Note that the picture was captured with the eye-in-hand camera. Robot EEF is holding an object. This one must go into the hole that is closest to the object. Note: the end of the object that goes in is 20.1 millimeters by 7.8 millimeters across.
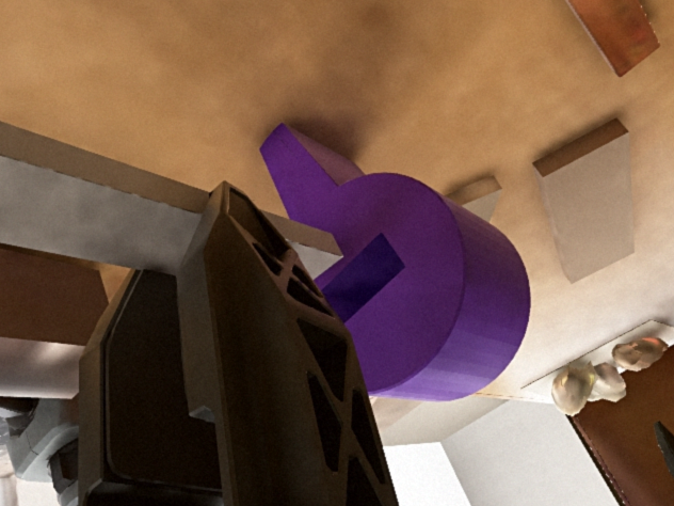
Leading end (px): [310, 267]
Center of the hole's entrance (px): [360, 280]
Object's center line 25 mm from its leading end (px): [247, 249]
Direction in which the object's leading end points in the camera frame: [0.61, 0.15, 0.77]
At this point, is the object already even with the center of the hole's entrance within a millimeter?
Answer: No
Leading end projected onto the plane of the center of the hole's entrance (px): [336, 275]
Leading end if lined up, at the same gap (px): [334, 271]
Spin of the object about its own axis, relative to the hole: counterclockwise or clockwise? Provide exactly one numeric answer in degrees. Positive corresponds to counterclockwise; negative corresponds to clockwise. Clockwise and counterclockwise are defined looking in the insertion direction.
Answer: -6.2
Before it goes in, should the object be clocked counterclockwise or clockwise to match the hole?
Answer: counterclockwise
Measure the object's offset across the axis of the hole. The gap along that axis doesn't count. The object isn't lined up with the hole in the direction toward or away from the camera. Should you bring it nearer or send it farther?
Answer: Nearer
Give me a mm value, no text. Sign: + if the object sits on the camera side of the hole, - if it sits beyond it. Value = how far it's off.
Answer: -8
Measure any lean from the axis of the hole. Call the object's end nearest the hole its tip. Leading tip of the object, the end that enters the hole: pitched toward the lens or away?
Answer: Away
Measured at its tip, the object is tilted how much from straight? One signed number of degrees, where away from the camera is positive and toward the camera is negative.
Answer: +4.0°
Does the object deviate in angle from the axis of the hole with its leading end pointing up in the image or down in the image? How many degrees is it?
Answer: 1.3° up
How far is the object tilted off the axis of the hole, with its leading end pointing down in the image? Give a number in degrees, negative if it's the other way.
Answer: -1.3
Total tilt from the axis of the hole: 4.2°
